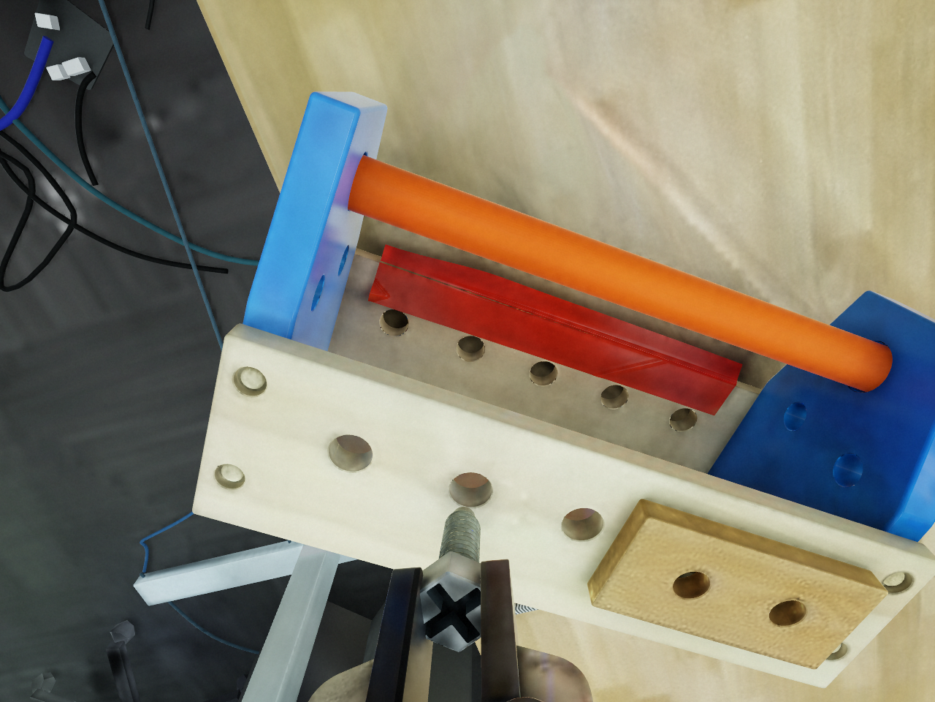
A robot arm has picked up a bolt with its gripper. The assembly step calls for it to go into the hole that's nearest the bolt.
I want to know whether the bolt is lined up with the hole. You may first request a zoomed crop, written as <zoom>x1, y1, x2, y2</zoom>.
<zoom>350, 410, 610, 670</zoom>
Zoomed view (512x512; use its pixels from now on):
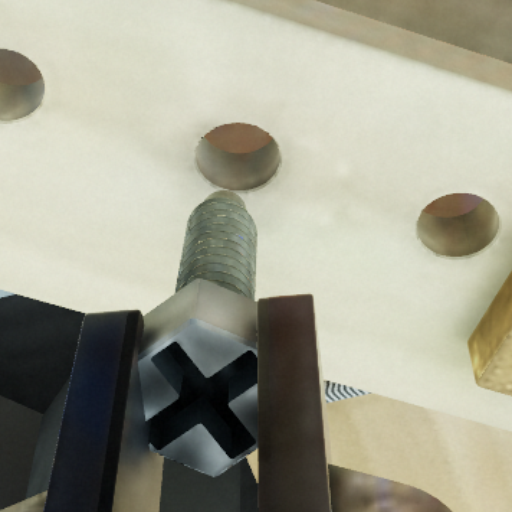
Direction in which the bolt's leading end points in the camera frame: [0.04, -0.13, 0.99]
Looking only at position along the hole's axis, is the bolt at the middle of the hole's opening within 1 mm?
No
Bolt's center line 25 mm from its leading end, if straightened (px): x=219, y=333
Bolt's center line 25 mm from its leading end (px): x=215, y=287
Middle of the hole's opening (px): x=237, y=158
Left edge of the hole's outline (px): x=195, y=157
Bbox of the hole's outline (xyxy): [195, 123, 280, 192]
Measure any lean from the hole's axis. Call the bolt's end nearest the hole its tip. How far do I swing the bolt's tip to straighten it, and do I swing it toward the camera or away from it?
17°, toward the camera
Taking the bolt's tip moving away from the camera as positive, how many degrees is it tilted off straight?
17°
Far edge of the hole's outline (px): x=236, y=192
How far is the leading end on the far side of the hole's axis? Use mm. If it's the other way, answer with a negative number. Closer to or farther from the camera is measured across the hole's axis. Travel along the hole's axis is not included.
4.4
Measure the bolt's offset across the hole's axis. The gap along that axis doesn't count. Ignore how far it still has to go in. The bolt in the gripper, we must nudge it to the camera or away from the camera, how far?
To the camera, 4.4 mm.
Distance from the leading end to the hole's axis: 4.8 mm
